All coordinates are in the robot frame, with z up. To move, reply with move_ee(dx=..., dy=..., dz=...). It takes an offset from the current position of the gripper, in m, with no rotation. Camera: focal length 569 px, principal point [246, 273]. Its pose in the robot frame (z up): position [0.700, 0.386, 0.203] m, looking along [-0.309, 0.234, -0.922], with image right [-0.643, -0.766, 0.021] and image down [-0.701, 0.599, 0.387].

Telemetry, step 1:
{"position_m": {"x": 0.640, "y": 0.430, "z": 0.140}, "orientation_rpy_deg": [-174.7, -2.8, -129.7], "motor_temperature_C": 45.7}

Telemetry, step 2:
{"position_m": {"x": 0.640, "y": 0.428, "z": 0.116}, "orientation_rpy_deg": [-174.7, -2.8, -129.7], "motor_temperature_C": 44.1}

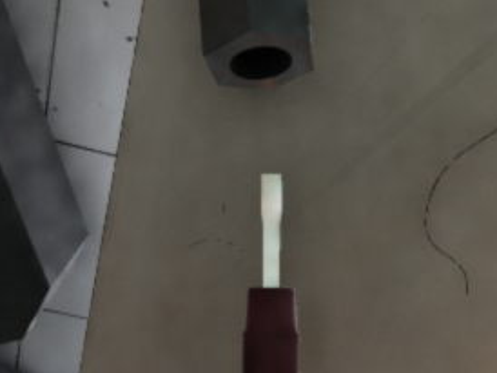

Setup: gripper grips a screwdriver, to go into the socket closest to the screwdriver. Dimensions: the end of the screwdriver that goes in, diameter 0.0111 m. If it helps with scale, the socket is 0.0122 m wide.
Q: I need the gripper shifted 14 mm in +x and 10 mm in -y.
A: move_ee(dx=0.014, dy=-0.010, dz=0.000)

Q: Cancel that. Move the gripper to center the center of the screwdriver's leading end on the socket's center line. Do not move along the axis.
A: move_ee(dx=0.002, dy=-0.001, dz=0.004)

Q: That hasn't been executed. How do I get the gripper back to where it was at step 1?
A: move_ee(dx=0.000, dy=0.002, dz=0.024)

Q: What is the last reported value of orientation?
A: [-174.7, -2.8, -129.7]
